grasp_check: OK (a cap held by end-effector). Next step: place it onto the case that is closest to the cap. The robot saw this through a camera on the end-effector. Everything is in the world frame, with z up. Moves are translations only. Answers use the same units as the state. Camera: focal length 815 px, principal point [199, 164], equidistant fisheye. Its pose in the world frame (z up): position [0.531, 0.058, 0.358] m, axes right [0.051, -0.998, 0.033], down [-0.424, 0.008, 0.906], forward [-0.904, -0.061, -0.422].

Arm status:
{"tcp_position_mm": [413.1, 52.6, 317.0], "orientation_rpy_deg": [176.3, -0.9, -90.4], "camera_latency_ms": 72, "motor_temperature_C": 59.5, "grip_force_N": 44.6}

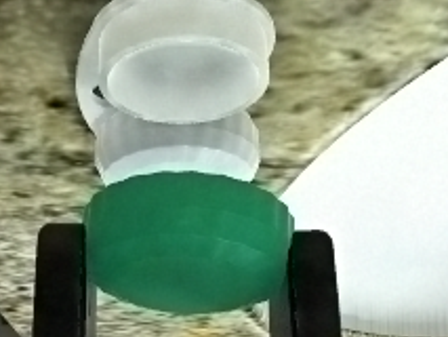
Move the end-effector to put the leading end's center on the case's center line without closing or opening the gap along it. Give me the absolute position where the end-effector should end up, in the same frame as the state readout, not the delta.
[417.2, 52.9, 317.0]
